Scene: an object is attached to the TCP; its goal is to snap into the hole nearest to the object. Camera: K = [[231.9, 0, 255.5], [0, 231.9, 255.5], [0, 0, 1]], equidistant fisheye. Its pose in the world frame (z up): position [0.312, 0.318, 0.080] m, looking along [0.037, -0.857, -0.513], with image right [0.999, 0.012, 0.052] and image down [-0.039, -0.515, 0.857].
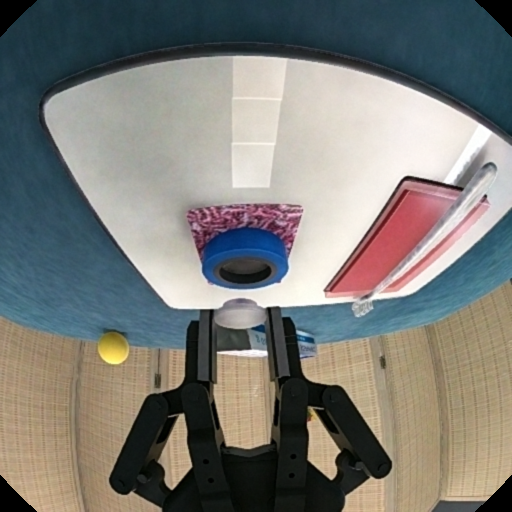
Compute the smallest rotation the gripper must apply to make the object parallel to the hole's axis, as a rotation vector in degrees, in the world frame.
[6, -1, 0]
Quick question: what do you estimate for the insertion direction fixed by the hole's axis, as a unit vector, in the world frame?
[0.00, 0.00, -1.00]
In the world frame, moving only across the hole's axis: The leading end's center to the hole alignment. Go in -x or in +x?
+x
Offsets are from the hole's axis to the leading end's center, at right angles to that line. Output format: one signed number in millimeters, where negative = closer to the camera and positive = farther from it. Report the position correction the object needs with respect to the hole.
-3
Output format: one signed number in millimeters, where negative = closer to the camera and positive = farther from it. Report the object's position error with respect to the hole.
3
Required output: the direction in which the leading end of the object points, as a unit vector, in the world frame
[-0.02, -0.10, -0.99]
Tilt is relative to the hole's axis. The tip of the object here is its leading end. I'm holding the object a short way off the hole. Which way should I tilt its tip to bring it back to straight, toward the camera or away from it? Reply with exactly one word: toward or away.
toward
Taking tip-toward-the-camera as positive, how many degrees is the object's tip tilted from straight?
-6 degrees
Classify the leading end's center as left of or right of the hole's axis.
left
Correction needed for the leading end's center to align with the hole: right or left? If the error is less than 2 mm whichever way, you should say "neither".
right
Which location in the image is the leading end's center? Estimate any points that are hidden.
(240, 305)
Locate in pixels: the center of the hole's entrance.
(245, 273)
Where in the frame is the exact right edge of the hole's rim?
(271, 272)
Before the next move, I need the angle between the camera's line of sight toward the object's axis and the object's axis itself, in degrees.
65
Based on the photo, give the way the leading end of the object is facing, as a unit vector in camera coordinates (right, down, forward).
[-0.07, -0.80, 0.60]
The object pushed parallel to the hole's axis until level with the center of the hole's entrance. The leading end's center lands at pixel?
(239, 275)
